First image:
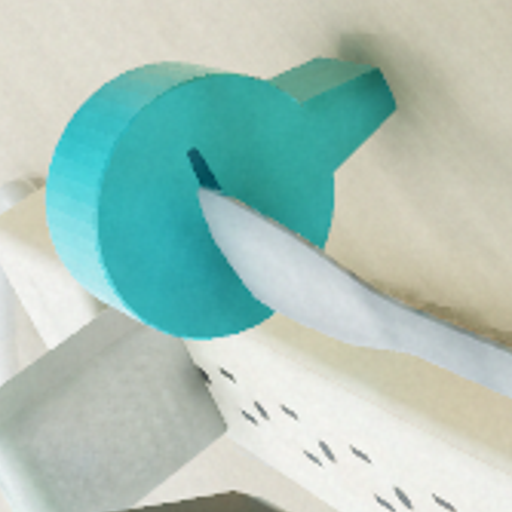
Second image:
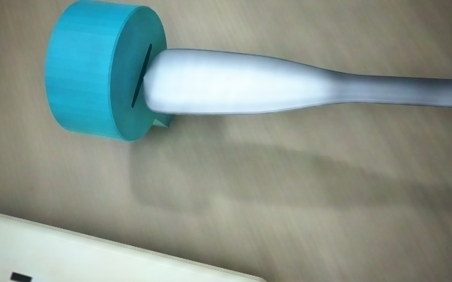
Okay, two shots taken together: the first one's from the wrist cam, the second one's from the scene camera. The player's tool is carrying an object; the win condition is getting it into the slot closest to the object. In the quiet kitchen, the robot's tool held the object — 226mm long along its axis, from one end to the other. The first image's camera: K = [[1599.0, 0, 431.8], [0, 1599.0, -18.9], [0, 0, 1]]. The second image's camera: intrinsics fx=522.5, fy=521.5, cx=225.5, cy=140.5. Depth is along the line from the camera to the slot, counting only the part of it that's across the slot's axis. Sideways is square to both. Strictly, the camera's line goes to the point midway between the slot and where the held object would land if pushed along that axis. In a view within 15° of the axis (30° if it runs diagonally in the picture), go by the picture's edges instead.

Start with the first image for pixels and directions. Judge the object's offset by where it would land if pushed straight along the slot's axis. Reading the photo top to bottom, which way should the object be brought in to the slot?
Toward the top
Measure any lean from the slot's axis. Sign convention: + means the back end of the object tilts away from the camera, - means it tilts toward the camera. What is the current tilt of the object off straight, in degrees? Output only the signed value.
-4
